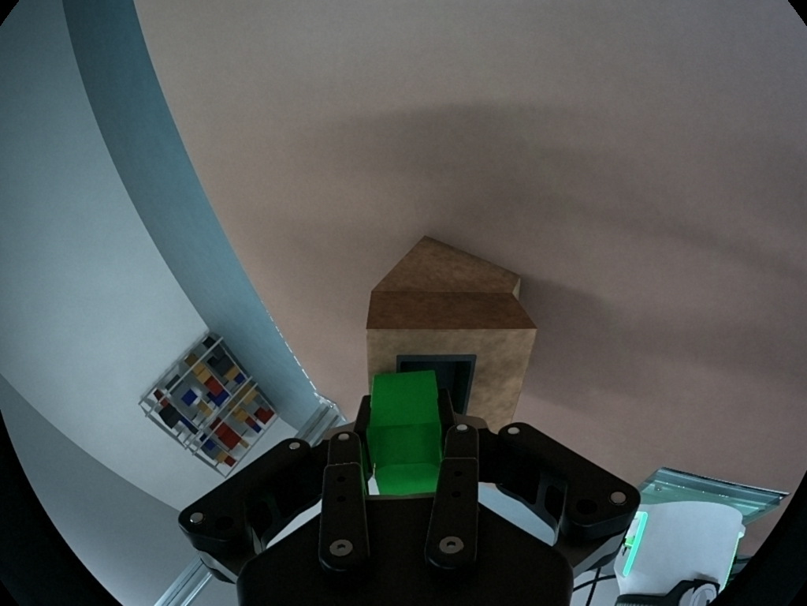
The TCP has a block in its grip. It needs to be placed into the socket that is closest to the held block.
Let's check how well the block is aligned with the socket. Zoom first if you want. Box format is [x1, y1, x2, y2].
[320, 300, 560, 540]
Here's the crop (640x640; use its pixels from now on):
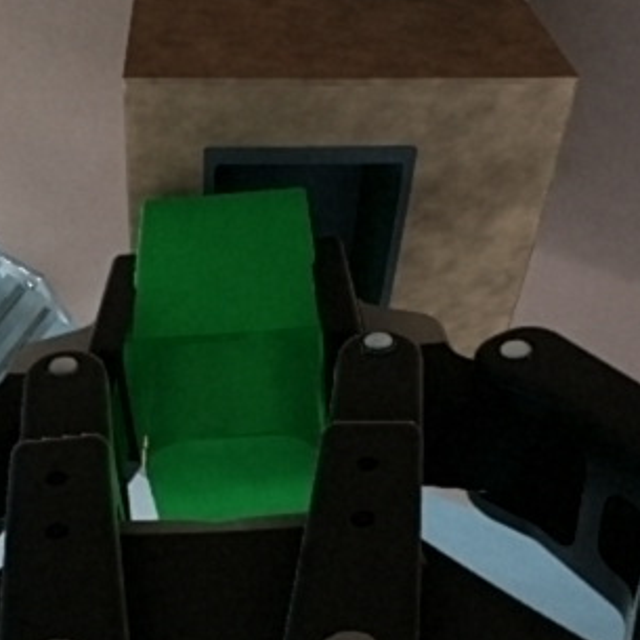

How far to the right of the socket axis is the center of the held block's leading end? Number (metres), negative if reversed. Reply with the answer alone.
-0.013

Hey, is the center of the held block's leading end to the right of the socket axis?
no

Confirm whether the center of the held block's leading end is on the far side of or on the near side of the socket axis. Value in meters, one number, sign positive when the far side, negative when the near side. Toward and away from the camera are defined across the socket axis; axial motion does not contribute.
0.002

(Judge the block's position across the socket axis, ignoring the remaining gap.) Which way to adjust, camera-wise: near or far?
Near.

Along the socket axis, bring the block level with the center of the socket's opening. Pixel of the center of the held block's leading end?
(235, 303)

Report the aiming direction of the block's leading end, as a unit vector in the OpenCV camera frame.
[-0.01, -0.43, 0.90]

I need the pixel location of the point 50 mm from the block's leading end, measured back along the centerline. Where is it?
(243, 507)

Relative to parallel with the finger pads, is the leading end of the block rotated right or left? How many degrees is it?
left, 1 deg

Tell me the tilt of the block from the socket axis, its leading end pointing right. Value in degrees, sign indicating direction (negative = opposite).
1

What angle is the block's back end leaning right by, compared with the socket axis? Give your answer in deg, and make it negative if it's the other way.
-1

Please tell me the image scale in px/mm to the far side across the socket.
3.3

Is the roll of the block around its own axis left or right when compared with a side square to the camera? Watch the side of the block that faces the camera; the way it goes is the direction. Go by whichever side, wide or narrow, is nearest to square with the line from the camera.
left

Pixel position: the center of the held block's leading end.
(236, 309)

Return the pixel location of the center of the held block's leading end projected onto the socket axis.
(298, 298)

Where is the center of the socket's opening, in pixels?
(298, 292)

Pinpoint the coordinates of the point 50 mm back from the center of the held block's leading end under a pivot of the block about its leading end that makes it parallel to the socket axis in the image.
(246, 509)

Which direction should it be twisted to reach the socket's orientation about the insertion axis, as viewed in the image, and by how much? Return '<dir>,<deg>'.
clockwise,6

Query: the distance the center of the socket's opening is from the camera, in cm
19.3 cm
